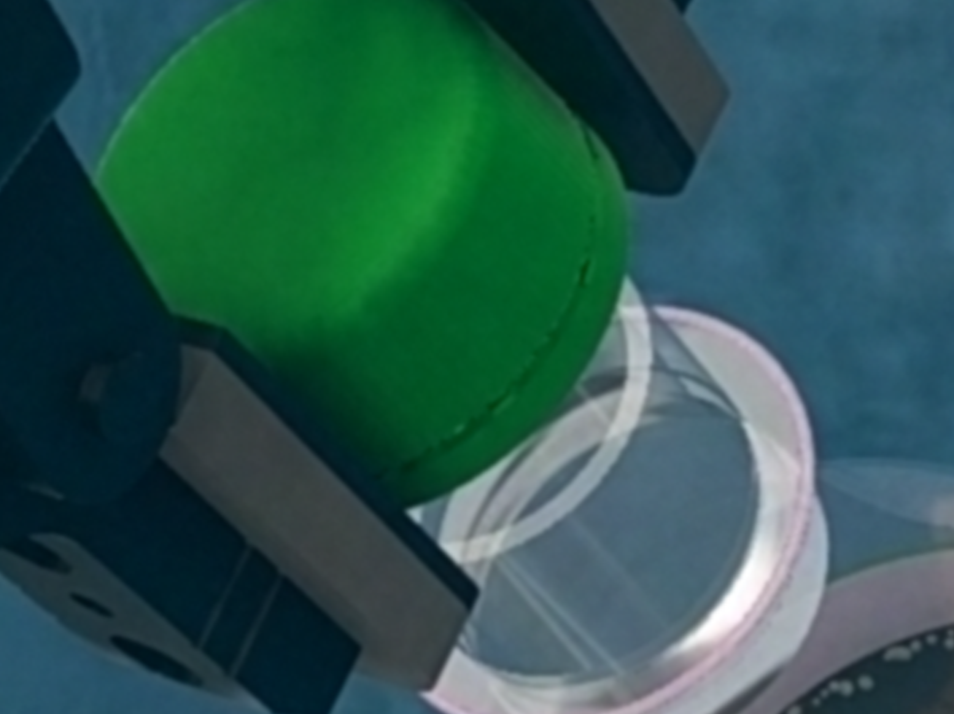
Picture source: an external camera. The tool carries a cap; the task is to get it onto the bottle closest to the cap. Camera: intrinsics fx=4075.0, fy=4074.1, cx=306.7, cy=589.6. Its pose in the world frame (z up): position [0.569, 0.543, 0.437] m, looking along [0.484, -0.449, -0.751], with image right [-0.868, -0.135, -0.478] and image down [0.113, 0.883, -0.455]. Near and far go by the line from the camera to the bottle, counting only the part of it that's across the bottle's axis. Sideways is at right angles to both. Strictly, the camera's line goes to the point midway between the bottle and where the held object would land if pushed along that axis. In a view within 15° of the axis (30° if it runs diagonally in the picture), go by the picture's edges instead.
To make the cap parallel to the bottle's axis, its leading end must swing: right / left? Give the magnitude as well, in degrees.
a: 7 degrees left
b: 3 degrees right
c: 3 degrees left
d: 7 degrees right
c
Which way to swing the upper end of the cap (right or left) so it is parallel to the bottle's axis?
Right
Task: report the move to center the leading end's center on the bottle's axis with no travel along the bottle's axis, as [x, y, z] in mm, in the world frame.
[2.2, -0.9, 0.0]
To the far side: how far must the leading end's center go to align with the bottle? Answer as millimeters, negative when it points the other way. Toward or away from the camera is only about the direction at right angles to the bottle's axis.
+2.1
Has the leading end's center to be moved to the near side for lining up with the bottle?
No
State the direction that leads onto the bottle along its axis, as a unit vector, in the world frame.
[0.00, 0.00, -1.00]
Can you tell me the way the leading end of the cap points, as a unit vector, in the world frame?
[-0.08, 0.02, -1.00]
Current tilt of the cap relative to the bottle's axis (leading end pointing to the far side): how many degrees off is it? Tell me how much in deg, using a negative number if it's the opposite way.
-4
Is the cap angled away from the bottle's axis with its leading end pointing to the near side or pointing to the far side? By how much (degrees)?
Near side, 4 degrees
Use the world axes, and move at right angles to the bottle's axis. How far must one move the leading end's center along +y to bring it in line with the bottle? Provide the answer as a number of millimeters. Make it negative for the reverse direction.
-0.9
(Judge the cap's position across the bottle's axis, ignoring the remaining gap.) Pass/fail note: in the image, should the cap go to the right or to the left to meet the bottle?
To the left
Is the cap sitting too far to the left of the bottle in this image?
No
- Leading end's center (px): x=417, y=306
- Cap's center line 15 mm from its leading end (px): x=285, y=177
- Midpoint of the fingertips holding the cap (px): x=421, y=318
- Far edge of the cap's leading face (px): x=310, y=187
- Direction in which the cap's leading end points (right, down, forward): [0.54, 0.46, 0.70]
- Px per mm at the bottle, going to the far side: 11.5
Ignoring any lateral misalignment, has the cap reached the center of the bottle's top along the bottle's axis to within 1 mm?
No
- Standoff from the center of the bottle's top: 12.3 mm
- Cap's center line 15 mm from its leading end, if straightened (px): x=302, y=178
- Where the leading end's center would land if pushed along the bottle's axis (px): x=504, y=403
